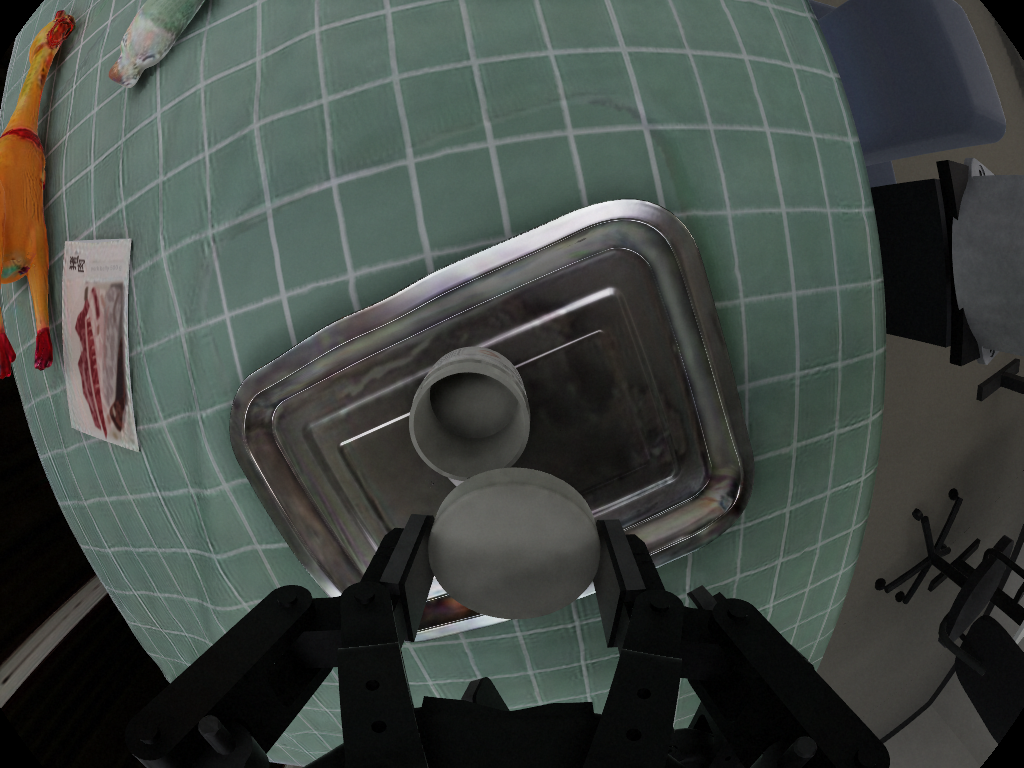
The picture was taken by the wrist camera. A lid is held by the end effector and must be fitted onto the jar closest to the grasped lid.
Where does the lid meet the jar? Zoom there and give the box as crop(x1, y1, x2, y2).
crop(300, 320, 640, 660)
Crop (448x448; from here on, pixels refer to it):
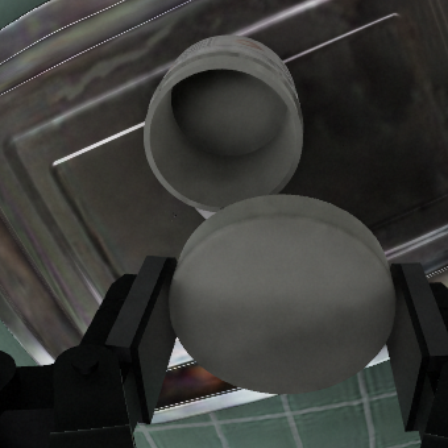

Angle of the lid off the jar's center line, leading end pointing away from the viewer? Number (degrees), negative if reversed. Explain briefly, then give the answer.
Leading end at (282, 289)
10 mm back along its center line: (282, 313)
If it were straight, that would be at (285, 313)
The difference has a component of 0.0 px toward the viewer
At about 3.33 px/mm, that's 0.0 / 3.33 = 0.0 mm
Its rear end leans asin(0.0 / 10) = 0° that way
So: 0

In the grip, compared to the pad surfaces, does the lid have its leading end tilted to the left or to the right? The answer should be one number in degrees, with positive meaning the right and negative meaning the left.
0

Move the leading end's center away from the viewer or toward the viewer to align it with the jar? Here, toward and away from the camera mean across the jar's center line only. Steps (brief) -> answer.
Leading end at (282, 289), jar at (222, 141)
Gap along the axis ≈ 34.6 mm
Pushed straight on, it lands at (277, 224)
Its miss has a component of 82.0 px away from the viewer
Scale that way ≈ 3.09 px/mm
Offset = 82.0 / 3.09 = 26.5 mm
So: Toward

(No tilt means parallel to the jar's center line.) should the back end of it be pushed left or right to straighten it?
right

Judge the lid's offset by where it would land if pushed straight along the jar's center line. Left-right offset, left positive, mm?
-16.5 mm
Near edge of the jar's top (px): (222, 61)
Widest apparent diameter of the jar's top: 160 px
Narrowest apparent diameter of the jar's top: 149 px
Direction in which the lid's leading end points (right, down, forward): [0.03, -0.24, 0.97]
